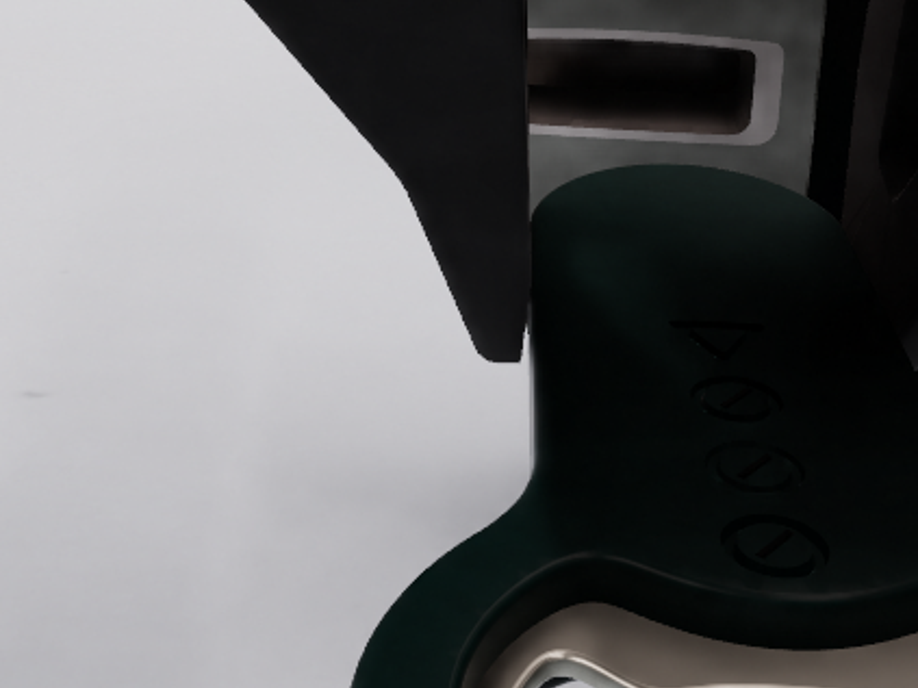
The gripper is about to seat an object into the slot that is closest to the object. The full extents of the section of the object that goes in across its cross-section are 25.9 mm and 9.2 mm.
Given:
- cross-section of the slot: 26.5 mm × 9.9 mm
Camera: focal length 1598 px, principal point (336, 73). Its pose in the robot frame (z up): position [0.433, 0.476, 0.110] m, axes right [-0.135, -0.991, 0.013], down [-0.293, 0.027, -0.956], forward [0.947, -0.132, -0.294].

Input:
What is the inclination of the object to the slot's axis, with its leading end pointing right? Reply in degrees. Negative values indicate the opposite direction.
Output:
-2
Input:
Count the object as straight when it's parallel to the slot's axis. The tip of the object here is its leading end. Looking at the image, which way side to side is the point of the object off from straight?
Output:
Left
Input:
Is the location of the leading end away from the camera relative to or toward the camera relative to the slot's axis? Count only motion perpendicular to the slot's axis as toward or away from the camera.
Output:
Away
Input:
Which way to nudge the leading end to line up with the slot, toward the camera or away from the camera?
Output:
Toward
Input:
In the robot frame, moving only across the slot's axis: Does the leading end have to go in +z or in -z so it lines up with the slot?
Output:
+z
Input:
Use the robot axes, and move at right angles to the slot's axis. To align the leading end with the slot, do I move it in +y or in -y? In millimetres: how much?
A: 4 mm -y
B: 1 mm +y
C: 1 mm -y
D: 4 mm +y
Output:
D
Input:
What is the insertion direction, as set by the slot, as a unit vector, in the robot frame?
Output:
[0.96, -0.28, 0.00]
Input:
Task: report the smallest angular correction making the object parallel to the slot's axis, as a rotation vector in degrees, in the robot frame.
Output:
[1, 2, -2]
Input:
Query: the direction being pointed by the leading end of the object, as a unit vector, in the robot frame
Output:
[0.97, -0.24, 0.03]
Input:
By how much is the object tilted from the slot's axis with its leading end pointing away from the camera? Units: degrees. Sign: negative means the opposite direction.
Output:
-2
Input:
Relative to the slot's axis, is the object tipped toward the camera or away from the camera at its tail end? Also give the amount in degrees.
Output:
Away, 2°
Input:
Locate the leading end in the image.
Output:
(671, 205)
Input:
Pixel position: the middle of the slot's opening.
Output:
(623, 85)
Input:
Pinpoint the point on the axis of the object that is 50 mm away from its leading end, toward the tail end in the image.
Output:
(742, 532)
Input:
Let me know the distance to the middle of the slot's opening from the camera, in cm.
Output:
17.0 cm
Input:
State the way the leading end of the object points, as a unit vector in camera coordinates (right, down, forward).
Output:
[0.11, -0.32, 0.94]
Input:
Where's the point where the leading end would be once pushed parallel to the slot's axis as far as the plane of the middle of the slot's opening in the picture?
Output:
(660, 123)
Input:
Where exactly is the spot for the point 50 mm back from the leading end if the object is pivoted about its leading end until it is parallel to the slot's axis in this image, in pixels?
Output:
(711, 505)
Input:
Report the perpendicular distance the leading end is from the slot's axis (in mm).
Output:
6 mm
